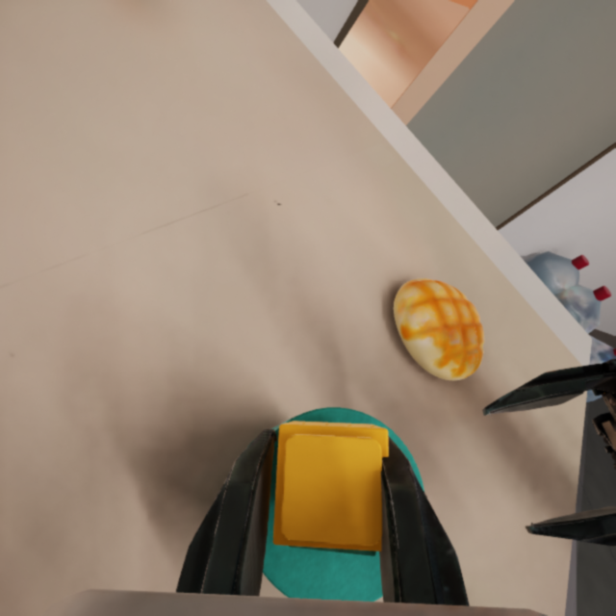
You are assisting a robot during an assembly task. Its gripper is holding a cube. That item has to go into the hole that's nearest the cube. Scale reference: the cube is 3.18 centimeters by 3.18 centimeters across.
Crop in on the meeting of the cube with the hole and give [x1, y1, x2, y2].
[160, 316, 460, 616]
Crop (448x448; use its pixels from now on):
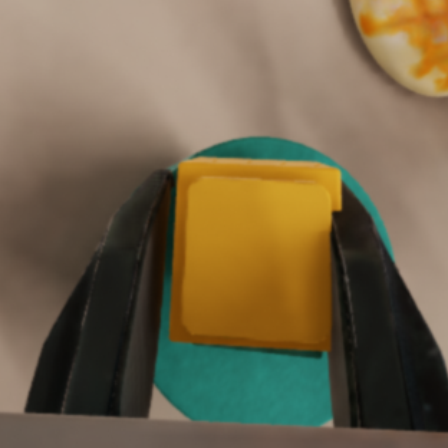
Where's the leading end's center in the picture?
(256, 225)
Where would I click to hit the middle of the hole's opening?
(263, 279)
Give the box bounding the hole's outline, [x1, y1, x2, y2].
[190, 203, 330, 359]
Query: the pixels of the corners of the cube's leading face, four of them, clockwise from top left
(196, 156), (319, 162), (320, 298), (190, 291)
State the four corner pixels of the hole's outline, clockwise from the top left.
(207, 203), (330, 218), (322, 359), (190, 344)
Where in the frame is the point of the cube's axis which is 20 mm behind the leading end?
(256, 237)
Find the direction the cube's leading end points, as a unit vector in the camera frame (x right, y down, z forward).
[0.06, 0.25, 0.97]
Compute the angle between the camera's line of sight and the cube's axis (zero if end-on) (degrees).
7
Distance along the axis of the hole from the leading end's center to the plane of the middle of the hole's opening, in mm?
Unclear from nearly end-on: roughly 2 to 20 mm. A look from the side would help.
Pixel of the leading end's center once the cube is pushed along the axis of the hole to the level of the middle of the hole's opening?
(251, 222)
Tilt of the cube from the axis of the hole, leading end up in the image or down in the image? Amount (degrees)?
2° up
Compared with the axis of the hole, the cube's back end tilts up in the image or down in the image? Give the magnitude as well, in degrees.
2° down
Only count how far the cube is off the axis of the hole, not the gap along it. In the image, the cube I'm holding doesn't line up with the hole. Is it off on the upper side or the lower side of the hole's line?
upper
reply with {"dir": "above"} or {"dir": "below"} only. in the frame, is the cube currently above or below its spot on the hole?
{"dir": "above"}
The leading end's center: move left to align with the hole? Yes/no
no
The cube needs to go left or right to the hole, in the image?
Right
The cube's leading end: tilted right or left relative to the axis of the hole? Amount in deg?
8° right
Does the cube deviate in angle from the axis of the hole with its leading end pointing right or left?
right
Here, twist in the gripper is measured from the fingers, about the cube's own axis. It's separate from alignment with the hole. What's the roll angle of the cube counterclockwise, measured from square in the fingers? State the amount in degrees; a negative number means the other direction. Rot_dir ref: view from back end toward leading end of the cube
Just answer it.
-1
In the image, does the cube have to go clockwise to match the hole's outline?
Yes.
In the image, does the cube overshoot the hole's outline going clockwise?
No.
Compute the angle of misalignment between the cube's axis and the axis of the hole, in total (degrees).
8
